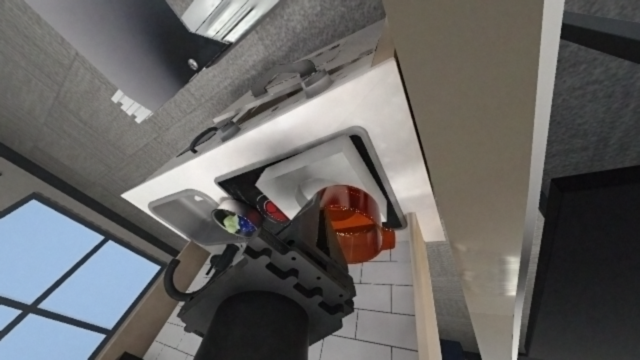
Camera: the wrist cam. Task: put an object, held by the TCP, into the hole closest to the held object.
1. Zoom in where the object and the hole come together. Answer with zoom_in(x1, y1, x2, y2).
zoom_in(230, 100, 430, 300)
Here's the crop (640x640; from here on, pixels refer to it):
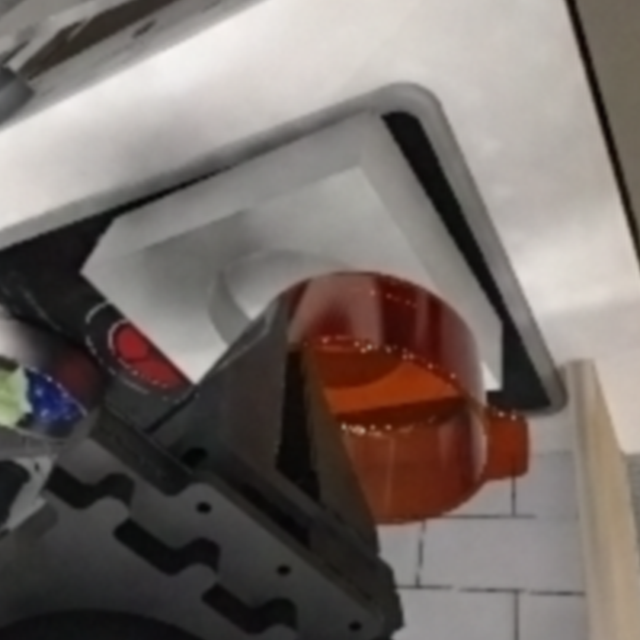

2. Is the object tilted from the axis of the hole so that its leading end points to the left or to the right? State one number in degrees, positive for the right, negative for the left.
-1

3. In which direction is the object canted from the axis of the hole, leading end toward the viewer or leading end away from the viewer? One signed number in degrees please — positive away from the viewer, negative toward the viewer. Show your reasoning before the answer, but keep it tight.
If it were straight, the object would be seen about 53° from end-on
It's seen about 44° from end-on
Its rear end leans 53 - 44 = 9° toward the viewer, so its leading end points away from the viewer
=> 9

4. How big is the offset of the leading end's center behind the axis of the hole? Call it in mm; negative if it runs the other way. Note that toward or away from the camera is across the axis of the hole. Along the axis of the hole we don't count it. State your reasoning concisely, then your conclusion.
Leading end at (363, 357), hole at (306, 326)
Gap along the axis ≈ 20.1 mm
Pushed straight in, it lands at (372, 315)
Its miss has a component of 26.8 px toward the viewer
Scale that way ≈ 1.65 px/mm
Offset = 26.8 / 1.65 = 16.2 mm
=> -16.2

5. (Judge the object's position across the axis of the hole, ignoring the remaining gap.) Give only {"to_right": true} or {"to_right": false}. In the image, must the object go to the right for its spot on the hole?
{"to_right": false}

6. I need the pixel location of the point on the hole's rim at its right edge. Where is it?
(407, 352)

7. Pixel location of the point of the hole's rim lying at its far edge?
(295, 383)

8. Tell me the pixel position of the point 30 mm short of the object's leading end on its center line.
(354, 422)

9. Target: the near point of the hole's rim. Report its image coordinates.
(319, 254)

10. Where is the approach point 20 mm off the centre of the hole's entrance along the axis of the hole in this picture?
(294, 366)

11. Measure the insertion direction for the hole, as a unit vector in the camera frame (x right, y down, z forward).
[0.24, -0.68, 0.70]

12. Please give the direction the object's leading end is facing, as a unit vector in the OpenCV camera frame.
[0.20, -0.57, 0.79]

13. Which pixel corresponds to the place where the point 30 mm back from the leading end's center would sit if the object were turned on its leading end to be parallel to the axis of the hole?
(349, 430)
